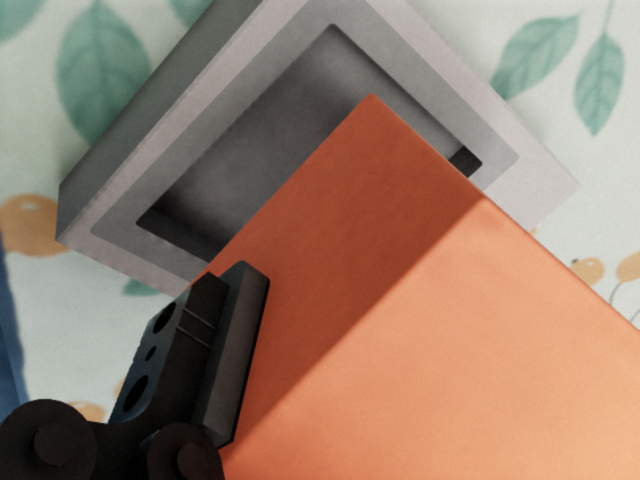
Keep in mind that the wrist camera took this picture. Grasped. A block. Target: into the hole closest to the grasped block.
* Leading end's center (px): [360, 281]
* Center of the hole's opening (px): [317, 192]
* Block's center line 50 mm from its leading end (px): [422, 408]
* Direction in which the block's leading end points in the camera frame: [-0.17, -0.41, 0.90]
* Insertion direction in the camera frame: [-0.25, -0.61, 0.75]
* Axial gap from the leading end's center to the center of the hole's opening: 35.7 mm
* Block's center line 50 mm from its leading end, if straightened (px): [437, 451]
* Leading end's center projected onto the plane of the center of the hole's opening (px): [324, 200]
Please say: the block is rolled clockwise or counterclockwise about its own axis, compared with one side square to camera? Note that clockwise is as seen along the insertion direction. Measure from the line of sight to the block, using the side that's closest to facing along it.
Counterclockwise
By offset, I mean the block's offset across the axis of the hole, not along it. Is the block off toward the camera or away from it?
away
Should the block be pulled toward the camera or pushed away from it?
pulled
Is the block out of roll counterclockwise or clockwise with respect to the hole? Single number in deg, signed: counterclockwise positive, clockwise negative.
0.4
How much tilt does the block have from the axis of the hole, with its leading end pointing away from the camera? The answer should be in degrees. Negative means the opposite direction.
15.1
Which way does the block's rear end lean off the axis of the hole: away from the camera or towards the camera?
Towards
